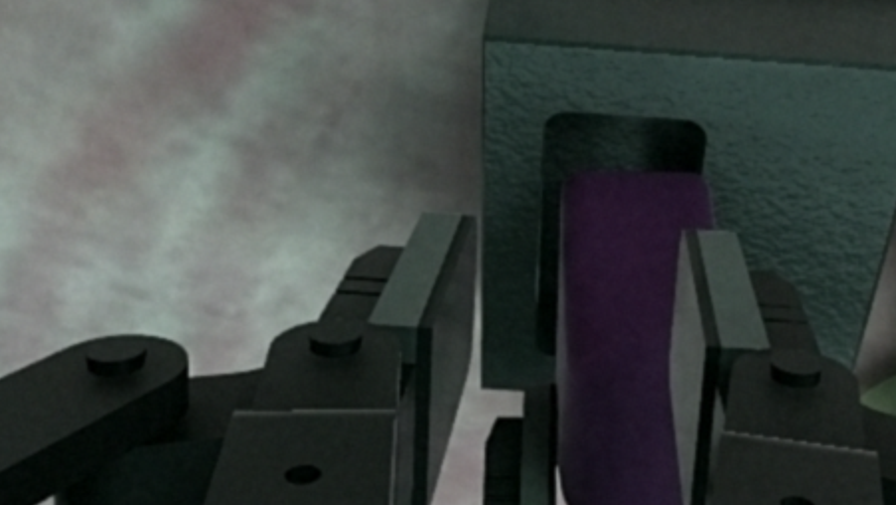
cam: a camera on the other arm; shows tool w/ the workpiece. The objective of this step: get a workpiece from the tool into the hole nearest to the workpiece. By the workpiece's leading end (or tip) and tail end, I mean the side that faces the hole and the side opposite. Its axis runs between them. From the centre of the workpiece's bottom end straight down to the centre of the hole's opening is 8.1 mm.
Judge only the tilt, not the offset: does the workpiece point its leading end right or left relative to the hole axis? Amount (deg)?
left, 4 degrees
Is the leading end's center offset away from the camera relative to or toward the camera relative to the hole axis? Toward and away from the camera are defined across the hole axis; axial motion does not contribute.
away
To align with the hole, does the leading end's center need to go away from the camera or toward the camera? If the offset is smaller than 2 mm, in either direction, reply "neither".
toward
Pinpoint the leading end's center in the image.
(627, 294)
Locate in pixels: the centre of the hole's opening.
(614, 247)
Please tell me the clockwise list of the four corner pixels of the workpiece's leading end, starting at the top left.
(562, 168), (712, 170), (683, 401), (554, 401)
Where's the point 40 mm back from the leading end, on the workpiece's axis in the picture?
(638, 460)
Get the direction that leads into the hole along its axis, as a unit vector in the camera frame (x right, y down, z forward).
[0.02, -0.61, 0.80]
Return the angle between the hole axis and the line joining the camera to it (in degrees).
43 degrees
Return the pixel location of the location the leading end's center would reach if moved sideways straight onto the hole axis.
(613, 276)
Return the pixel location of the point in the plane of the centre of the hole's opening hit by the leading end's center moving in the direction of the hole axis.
(628, 265)
